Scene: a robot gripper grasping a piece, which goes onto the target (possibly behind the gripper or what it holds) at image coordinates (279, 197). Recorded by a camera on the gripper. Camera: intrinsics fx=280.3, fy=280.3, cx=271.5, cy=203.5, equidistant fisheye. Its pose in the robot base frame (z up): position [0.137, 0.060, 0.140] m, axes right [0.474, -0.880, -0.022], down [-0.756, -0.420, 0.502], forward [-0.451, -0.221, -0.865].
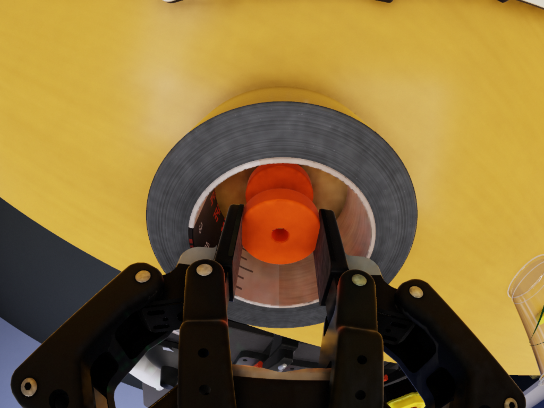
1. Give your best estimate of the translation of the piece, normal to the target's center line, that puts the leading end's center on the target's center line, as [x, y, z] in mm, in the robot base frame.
[-0.1, 0.4, 0.0]
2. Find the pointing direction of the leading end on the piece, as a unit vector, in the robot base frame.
[0.04, 0.01, -1.00]
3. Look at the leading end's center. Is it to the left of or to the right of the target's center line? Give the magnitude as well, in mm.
right, 0.3 mm
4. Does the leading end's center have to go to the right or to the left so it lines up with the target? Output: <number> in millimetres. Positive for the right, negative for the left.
-0.3
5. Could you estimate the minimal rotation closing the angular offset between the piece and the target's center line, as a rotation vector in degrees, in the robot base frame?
[-1, 3, 0]
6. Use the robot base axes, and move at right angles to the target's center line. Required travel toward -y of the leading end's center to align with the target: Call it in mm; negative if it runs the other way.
-0.4
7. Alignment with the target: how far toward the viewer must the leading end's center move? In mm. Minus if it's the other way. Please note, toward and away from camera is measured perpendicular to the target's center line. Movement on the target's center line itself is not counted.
0.1
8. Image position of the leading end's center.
(280, 221)
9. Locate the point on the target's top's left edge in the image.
(245, 198)
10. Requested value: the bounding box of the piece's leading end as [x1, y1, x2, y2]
[241, 187, 319, 250]
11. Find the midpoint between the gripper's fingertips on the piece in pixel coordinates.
(280, 224)
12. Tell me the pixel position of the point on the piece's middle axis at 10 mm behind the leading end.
(280, 235)
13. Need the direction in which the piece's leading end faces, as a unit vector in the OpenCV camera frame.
[0.03, -0.54, 0.84]
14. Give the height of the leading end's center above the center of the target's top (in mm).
22.5 mm
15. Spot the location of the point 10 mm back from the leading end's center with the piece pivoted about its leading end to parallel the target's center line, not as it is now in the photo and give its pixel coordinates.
(280, 234)
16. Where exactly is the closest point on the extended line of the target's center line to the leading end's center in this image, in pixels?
(279, 221)
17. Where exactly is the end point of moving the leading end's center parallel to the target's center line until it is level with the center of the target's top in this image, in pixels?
(280, 198)
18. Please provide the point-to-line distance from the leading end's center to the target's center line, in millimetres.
0.4 mm
